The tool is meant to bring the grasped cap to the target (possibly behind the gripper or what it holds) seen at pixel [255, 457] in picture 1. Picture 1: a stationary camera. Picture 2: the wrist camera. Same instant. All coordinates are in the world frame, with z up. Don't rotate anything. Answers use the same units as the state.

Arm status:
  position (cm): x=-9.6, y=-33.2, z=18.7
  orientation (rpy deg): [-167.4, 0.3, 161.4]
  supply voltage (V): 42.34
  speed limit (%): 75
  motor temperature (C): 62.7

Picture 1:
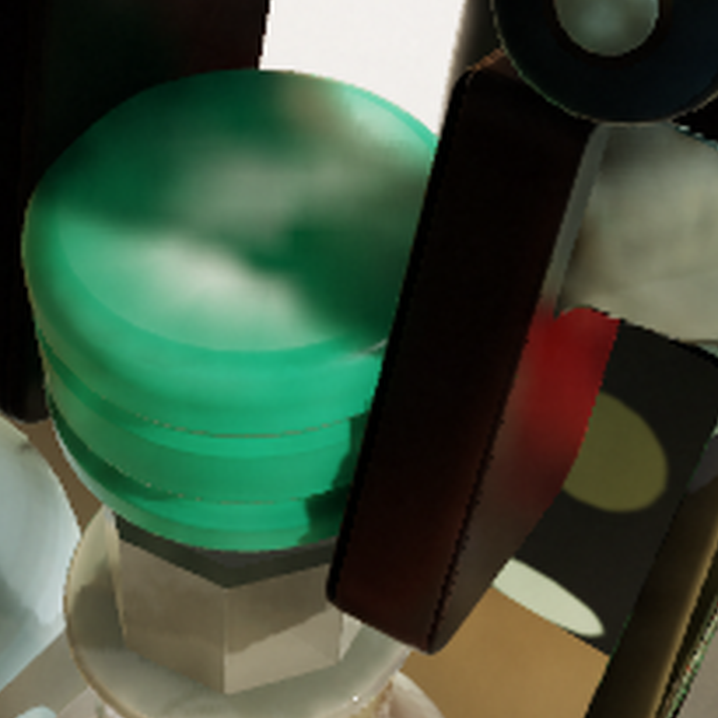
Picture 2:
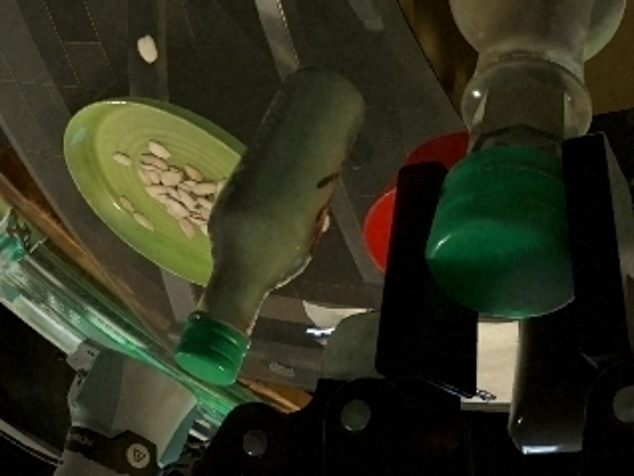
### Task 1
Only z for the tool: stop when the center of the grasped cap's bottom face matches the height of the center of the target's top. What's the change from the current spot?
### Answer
x=0.0, y=0.0, z=-0.8
